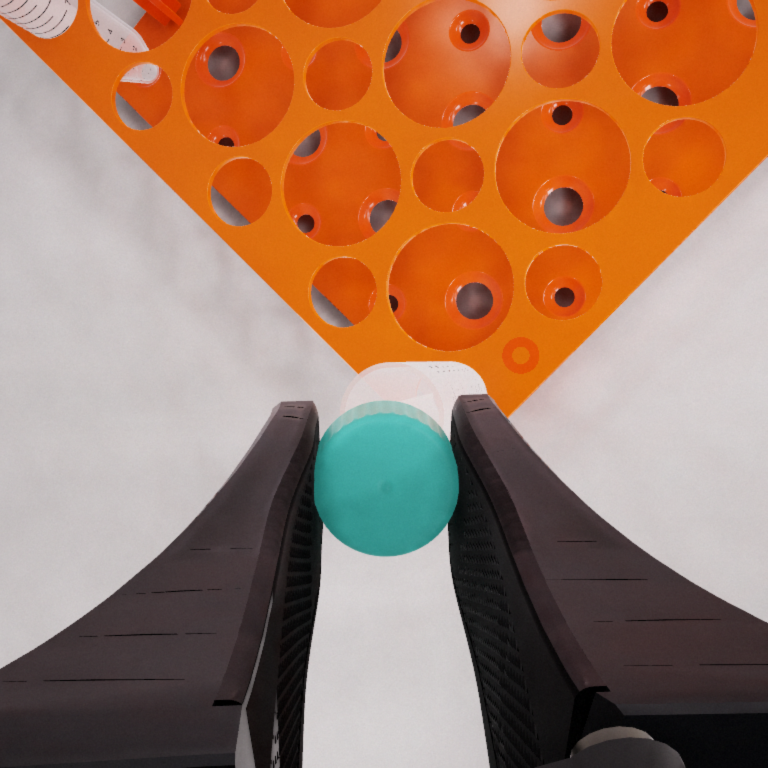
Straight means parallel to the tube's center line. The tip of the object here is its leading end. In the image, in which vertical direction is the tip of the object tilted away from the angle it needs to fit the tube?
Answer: Up
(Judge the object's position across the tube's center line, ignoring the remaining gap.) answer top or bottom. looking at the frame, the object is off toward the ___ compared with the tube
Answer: bottom
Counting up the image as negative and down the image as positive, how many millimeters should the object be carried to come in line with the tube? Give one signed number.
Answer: -8 mm
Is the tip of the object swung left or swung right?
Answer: It's swung left.
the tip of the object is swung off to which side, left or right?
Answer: left
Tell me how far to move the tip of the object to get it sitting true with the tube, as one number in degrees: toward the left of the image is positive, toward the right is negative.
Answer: -14°
